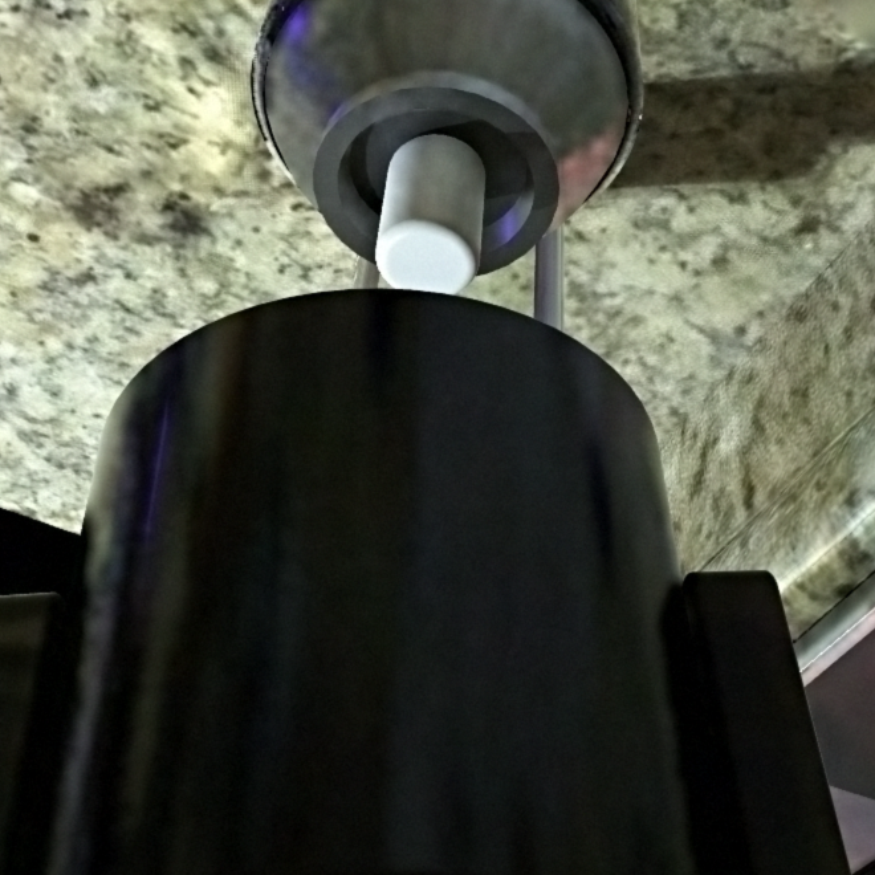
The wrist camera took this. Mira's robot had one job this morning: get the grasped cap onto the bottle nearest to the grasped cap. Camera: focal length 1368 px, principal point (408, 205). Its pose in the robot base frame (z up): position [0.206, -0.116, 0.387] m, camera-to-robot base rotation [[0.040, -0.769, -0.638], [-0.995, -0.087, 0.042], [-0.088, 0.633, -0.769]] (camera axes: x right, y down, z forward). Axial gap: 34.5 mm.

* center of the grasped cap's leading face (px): (379, 485)
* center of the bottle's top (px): (425, 265)
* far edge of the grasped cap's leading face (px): (361, 637)
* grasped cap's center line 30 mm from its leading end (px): (375, 806)
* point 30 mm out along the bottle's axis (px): (401, 473)
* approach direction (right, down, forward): [0.09, -0.63, 0.77]
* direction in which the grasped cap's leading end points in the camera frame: [0.00, -0.66, 0.75]
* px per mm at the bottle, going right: 8.8
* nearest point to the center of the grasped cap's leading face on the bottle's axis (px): (397, 510)
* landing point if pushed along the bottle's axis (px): (411, 242)
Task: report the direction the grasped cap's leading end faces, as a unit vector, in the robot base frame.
[0.02, 0.09, -1.00]
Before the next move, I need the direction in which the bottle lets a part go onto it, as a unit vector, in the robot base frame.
[0.00, 0.00, -1.00]
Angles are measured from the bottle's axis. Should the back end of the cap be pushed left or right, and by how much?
Left, 5.4°
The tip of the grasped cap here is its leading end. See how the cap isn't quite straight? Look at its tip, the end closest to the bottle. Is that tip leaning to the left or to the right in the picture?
Left
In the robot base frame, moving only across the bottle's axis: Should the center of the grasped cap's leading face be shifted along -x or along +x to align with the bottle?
-x
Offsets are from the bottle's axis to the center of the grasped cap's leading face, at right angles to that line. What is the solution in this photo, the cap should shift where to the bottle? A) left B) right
B
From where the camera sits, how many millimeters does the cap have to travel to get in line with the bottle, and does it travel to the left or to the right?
2 mm, to the right
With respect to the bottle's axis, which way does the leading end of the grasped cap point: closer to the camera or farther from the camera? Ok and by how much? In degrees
closer, 1.2°
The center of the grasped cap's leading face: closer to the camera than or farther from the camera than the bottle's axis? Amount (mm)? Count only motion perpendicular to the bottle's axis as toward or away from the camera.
closer, 3 mm
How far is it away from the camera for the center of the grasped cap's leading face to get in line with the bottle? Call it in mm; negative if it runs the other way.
3
